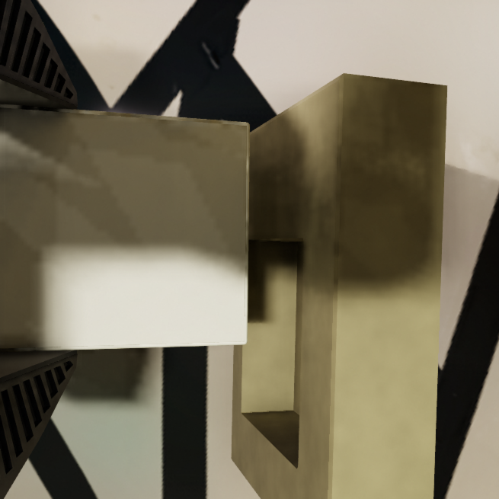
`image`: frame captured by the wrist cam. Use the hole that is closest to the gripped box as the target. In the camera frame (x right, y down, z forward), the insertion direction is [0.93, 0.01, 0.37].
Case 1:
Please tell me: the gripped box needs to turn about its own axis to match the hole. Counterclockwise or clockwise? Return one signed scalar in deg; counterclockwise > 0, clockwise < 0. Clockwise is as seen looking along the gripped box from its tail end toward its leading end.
+1

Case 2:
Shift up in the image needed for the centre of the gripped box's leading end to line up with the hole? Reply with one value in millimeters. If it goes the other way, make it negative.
-31.9

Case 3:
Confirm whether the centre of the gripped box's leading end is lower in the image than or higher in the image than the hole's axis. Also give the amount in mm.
higher, 31.9 mm

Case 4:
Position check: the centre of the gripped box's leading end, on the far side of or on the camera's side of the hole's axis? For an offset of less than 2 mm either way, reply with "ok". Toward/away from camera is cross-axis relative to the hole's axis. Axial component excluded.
far side

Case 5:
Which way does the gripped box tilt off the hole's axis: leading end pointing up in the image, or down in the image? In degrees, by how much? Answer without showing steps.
up, 1°

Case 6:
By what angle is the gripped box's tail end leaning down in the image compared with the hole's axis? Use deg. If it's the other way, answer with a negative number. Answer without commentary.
+1

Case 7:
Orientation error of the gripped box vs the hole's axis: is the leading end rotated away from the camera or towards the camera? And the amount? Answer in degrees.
0°
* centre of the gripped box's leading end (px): (224, 233)
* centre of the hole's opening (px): (267, 338)
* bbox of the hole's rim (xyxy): [241, 237, 303, 470]
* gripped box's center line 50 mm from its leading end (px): (44, 229)
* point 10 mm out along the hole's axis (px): (235, 339)
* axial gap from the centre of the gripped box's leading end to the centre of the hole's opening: 13.1 mm
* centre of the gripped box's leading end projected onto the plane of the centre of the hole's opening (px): (266, 235)
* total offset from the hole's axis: 32.1 mm
